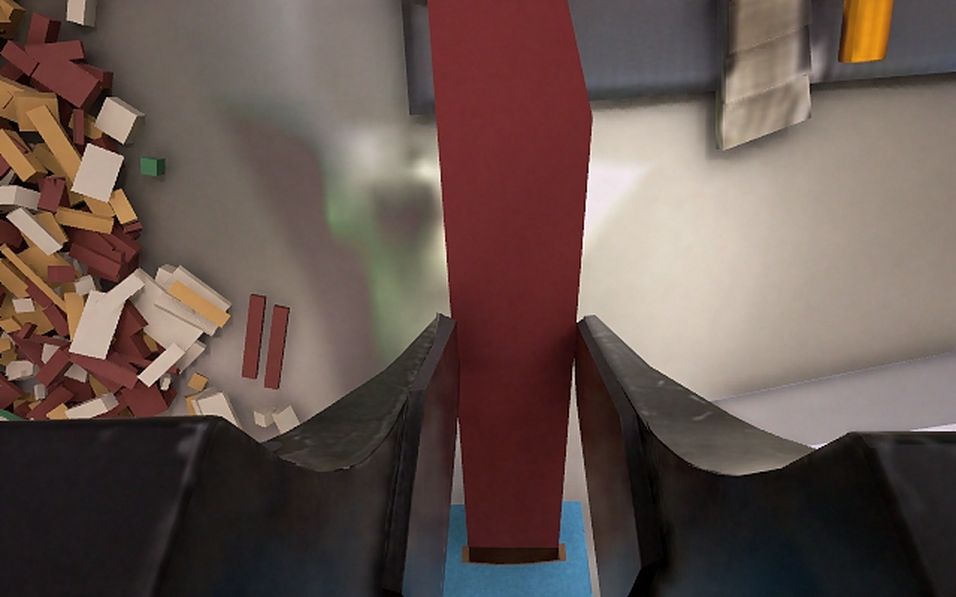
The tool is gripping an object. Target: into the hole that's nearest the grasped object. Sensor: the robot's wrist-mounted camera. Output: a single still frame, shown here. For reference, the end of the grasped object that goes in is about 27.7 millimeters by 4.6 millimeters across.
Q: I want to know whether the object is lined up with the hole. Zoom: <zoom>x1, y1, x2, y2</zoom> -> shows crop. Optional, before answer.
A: <zoom>350, 237, 710, 597</zoom>
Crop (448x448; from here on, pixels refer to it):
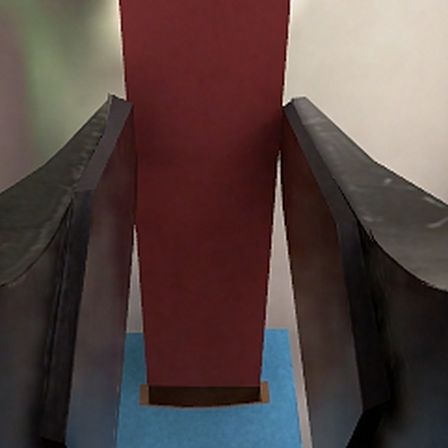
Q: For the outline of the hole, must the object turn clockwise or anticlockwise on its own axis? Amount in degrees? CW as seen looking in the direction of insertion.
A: 1° anticlockwise
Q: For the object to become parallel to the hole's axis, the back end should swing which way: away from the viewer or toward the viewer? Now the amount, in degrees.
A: 7° toward
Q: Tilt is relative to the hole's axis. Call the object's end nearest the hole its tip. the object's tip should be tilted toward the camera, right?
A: no
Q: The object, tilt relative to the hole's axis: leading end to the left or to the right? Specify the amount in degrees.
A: 1° left
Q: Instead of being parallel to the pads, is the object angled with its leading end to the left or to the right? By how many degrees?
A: 0°
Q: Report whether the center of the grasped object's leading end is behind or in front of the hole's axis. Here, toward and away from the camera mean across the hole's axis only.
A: in front
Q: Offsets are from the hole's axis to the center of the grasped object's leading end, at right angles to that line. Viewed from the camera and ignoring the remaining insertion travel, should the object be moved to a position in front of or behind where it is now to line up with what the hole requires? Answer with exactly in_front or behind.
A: behind
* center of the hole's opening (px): (204, 395)
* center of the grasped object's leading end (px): (203, 379)
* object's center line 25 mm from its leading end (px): (202, 314)
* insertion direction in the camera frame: [0.06, 0.73, 0.68]
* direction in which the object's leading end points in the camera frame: [0.04, 0.81, 0.59]
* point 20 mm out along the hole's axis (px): (202, 357)
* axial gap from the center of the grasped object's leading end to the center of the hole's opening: 13.0 mm
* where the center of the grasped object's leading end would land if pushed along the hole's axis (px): (204, 403)
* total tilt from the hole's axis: 7°
